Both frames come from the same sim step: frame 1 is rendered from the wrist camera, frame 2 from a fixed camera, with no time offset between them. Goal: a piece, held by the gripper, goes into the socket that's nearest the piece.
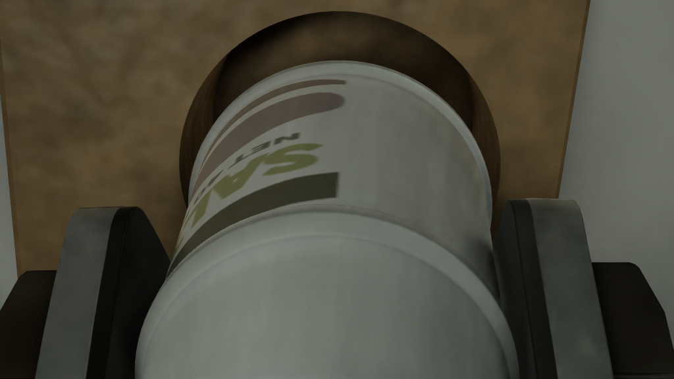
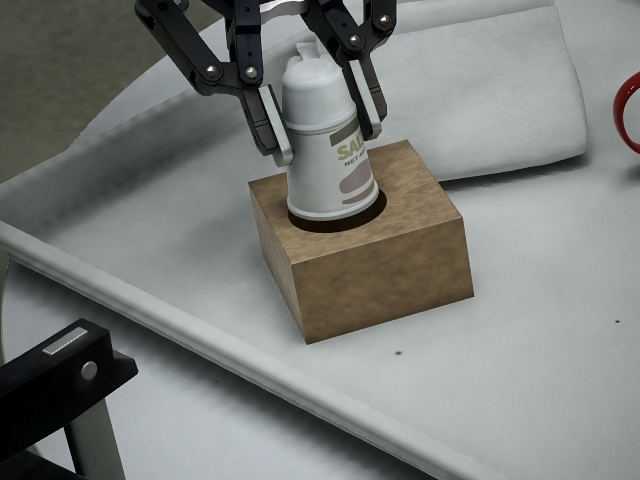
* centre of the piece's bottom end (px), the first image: (339, 207)
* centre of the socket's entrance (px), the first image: (339, 174)
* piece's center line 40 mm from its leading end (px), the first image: (328, 346)
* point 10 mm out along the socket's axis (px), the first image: (337, 196)
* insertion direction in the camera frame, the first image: [0.02, -0.34, 0.94]
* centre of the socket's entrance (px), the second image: (337, 207)
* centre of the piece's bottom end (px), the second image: (333, 198)
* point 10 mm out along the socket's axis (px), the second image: (334, 189)
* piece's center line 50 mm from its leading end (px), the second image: (317, 108)
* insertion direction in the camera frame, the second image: [0.16, 0.85, 0.49]
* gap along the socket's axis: 3.1 mm
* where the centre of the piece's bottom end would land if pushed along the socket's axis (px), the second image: (334, 203)
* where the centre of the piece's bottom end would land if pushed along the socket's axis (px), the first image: (340, 200)

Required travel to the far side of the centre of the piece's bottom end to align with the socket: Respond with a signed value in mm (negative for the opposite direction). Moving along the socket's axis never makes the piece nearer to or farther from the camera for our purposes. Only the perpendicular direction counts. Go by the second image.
-4.2

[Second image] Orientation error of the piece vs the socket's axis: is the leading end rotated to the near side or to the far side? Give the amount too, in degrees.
0°

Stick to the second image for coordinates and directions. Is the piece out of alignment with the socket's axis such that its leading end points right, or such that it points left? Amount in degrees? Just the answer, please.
0°
